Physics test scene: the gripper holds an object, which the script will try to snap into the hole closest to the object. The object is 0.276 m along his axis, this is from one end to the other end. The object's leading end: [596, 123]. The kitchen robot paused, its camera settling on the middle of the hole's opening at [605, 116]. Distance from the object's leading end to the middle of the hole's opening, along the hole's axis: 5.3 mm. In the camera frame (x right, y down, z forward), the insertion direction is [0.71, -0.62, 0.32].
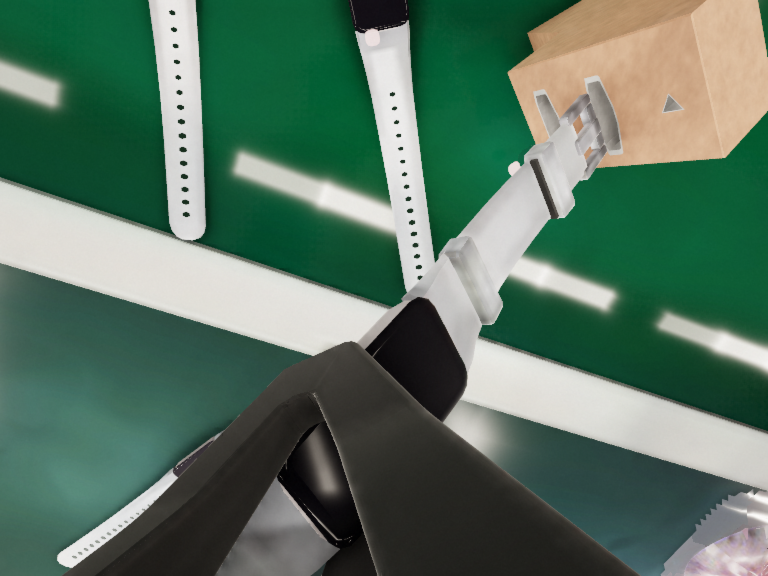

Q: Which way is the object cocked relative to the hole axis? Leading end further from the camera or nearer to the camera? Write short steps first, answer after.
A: Leading end at [596, 123]
50 mm back along its center line: [526, 204]
If it were straight, that would be at [494, 214]
The difference has a component of 25.8 px nearer to the camera
At about 2.23 px/mm, that's 25.8 / 2.23 = 11.6 mm
Its back end leans asin(11.6 / 50) = 13° that way, so its leading end points further from the camera
Answer: Further
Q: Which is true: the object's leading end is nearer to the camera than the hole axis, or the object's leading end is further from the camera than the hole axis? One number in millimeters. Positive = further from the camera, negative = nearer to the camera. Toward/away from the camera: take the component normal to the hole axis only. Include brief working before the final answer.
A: Leading end at [596, 123], hole at [605, 116]
Gap along the axis ≈ 5.3 mm
Pushed straight in, it lands at [605, 114]
Its miss has a component of 1.6 px nearer to the camera
Scale that way ≈ 2.71 px/mm
Offset = 1.6 / 2.71 = 0.6 mm
Answer: -0.6
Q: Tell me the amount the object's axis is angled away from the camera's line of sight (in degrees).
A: 30
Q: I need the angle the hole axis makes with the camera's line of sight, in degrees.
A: 42
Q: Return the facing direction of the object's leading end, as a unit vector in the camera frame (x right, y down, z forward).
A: [0.59, -0.60, 0.54]
